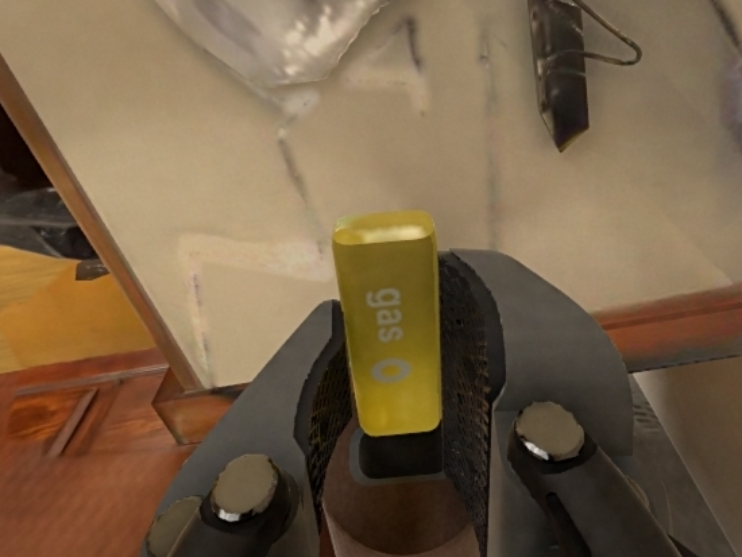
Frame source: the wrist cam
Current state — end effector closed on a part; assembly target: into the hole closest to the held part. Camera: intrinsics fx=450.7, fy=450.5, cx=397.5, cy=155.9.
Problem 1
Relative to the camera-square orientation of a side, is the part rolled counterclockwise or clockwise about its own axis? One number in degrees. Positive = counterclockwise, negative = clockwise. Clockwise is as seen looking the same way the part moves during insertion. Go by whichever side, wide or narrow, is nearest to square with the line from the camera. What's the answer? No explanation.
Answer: -1
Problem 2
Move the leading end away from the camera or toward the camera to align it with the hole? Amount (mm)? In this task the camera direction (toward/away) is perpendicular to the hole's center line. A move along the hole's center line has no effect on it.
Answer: toward, 6.6 mm
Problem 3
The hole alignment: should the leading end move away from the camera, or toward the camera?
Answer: toward
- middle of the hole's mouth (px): [403, 449]
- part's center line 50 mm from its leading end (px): [386, 266]
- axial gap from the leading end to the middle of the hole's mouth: 3.0 mm
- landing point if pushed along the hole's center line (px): [401, 423]
